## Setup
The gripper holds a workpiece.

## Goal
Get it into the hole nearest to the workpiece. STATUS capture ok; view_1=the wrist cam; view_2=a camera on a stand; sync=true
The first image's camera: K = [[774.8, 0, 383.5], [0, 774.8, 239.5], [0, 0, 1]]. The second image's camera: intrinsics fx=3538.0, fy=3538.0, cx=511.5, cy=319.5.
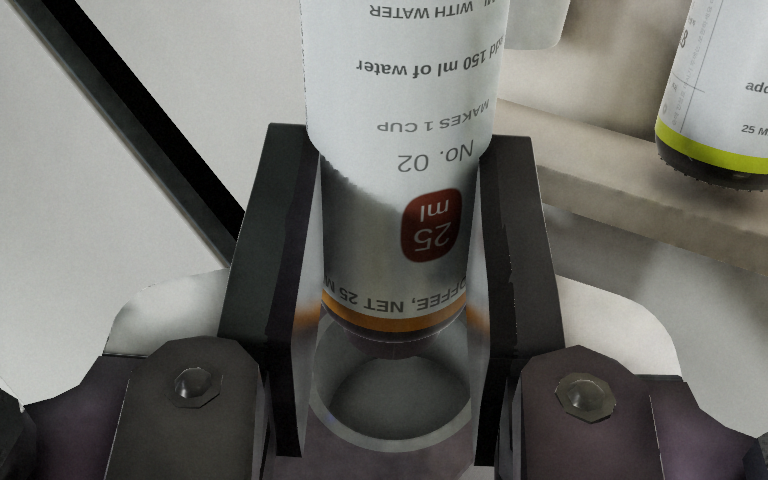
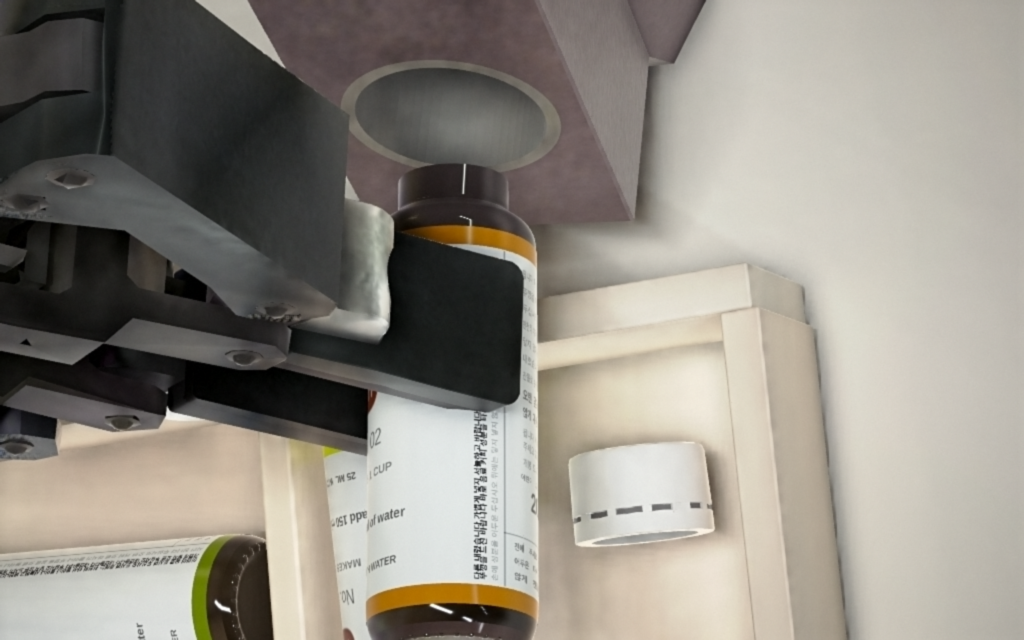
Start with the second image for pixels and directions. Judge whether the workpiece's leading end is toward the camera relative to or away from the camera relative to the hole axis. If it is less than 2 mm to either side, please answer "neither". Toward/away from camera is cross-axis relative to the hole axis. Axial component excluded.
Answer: neither
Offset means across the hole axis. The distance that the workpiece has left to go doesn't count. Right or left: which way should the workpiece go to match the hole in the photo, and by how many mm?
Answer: Left, 2 mm
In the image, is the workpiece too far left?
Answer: No
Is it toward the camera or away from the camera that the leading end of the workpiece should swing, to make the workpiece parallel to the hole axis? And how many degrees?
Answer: Away, 8.0°
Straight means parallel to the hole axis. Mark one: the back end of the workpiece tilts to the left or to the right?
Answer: right
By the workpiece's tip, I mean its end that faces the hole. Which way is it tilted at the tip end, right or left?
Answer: left
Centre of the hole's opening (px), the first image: (395, 362)
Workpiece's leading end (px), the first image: (391, 321)
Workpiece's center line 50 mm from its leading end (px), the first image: (402, 39)
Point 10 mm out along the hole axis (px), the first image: (393, 331)
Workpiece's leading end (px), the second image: (453, 183)
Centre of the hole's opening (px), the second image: (450, 118)
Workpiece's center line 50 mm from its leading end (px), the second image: (452, 514)
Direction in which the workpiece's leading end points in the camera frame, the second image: [0.00, -0.95, 0.32]
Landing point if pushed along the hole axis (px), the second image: (460, 122)
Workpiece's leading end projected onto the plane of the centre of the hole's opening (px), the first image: (394, 354)
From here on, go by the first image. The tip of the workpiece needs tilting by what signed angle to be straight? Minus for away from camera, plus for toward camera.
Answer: -9.1°
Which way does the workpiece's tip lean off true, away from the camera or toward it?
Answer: Toward
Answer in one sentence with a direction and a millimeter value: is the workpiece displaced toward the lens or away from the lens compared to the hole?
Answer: It is displaced 2 mm away from the lens.
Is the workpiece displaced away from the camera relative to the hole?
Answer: Yes
